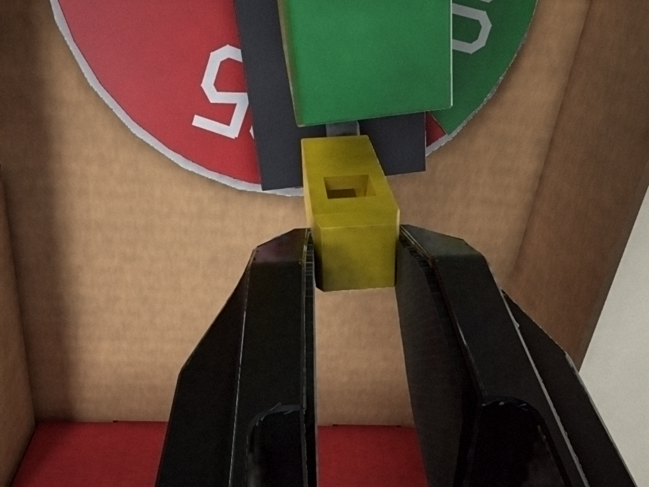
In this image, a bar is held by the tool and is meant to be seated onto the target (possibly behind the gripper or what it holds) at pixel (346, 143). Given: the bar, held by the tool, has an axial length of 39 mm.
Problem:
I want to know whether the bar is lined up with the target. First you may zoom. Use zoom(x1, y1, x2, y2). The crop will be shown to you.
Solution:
zoom(260, 90, 410, 240)
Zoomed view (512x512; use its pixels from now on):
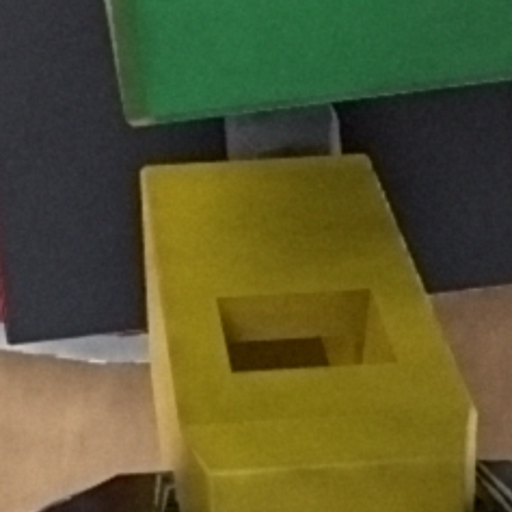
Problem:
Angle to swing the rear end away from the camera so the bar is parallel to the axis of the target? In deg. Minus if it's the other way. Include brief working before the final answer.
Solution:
If it were straight, the bar would be seen about 22° from end-on
It's seen about 23° from end-on
Its rear end leans 23 - 22 = 1° away from the camera, so its leading end points towards the camera
Answer: -1
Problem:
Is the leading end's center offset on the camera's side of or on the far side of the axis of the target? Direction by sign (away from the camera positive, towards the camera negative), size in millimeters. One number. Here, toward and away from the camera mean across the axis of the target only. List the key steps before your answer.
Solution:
Leading end at (257, 265), target at (294, 181)
Gap along the axis ≈ 2.2 mm
Pushed straight on, it lands at (253, 252)
Its miss has a component of 54.2 px away from the camera
Scale that way ≈ 14.93 px/mm
Offset = 54.2 / 14.93 = 3.6 mm
Answer: 3.6
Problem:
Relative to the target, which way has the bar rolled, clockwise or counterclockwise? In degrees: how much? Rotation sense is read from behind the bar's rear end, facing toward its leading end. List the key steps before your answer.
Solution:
Across its leading end, its midline runs from (145, 272) to (367, 258)
Matched to the target, that would run from (146, 278) to (367, 252)
So it's rolled about 3° clockwise
Answer: Clockwise, 3°
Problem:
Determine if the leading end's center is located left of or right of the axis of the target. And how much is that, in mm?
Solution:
Left, 3.8 mm
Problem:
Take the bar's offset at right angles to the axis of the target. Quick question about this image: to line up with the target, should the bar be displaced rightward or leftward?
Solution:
It should be displaced rightward.
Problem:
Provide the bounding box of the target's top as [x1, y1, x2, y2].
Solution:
[244, 132, 343, 230]
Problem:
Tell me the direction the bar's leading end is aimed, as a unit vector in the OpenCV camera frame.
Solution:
[-0.08, -0.48, 0.87]
